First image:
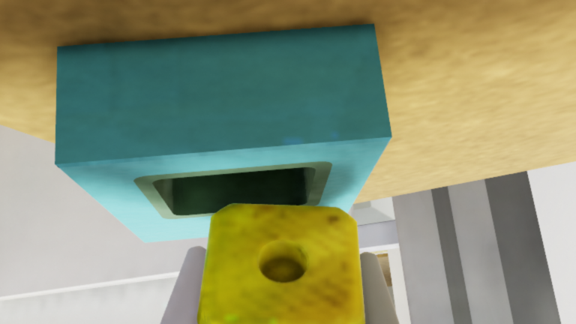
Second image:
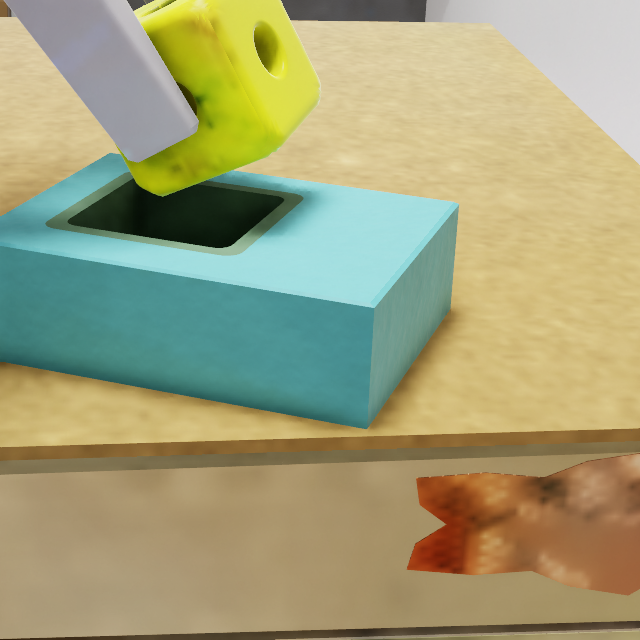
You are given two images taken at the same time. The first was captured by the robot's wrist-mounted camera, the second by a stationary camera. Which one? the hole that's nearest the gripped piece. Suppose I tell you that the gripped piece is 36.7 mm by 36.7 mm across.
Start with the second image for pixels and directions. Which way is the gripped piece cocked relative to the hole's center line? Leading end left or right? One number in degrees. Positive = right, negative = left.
28.1
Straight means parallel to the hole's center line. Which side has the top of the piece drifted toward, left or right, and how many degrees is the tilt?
Left, 28.1°
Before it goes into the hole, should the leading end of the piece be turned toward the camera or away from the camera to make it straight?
away
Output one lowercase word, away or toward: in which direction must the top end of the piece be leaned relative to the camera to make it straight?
toward
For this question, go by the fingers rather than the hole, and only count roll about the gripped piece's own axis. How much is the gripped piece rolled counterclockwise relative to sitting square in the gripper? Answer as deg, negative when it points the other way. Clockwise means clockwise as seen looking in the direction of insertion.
0.7
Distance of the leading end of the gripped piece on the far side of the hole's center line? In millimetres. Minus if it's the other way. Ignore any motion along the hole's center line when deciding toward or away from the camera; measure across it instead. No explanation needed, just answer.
6.2
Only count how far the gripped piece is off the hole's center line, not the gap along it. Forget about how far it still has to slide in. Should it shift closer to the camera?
Yes
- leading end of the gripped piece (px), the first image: (282, 244)
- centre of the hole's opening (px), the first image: (238, 194)
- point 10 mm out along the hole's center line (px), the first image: (240, 231)
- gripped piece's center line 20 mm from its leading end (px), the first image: (281, 308)
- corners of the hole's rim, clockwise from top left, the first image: (149, 180), (317, 166), (306, 204), (174, 216)
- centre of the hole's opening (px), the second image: (179, 210)
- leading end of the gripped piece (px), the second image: (239, 150)
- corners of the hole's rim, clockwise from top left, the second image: (61, 223), (137, 175), (288, 197), (226, 249)
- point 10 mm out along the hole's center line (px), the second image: (179, 167)
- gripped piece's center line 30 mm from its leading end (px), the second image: (178, 31)
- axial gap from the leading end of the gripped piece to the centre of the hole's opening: 12.6 mm
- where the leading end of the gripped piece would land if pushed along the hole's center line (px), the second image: (238, 202)
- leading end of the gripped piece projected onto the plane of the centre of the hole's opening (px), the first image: (278, 199)
